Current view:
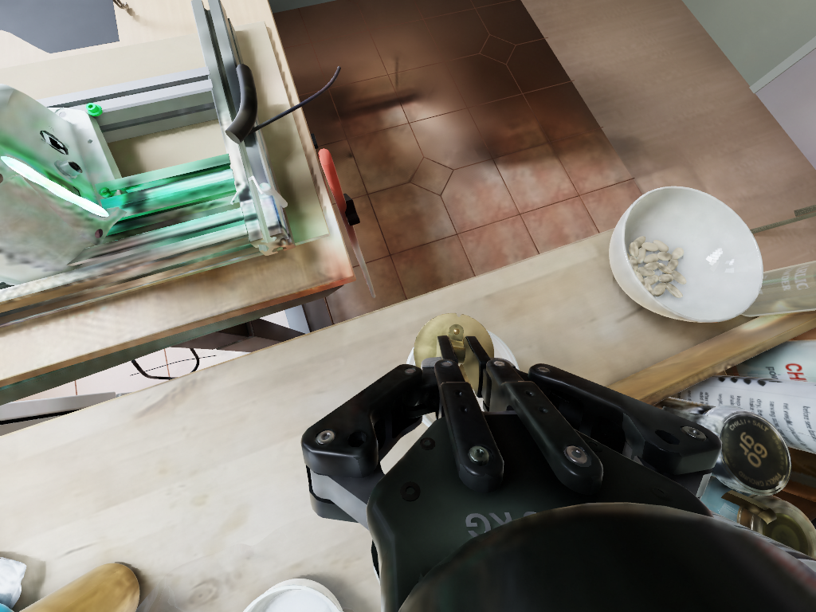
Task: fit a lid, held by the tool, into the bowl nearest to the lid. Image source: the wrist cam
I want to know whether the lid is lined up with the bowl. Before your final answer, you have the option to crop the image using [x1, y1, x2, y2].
[360, 230, 610, 480]
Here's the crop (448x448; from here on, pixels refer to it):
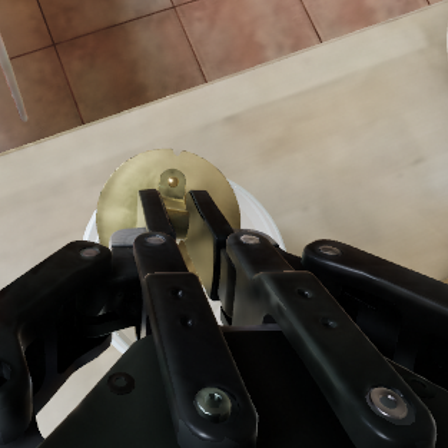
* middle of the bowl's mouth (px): (191, 268)
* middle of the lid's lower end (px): (166, 219)
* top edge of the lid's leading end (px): (164, 148)
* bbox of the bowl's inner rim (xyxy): [95, 173, 286, 372]
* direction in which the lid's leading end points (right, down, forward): [0.10, 0.10, 0.99]
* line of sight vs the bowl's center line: 15.7°
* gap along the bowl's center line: 9.8 mm
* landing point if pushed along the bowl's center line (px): (162, 219)
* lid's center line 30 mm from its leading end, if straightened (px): (185, 216)

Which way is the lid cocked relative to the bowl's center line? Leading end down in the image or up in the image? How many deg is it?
up, 6.6°

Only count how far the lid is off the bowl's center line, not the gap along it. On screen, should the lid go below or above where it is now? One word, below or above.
below

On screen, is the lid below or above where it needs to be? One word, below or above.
above

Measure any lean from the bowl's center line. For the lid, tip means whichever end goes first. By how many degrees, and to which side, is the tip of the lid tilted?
8.7° to the right

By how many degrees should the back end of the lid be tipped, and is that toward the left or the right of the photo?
8.7°, toward the right.
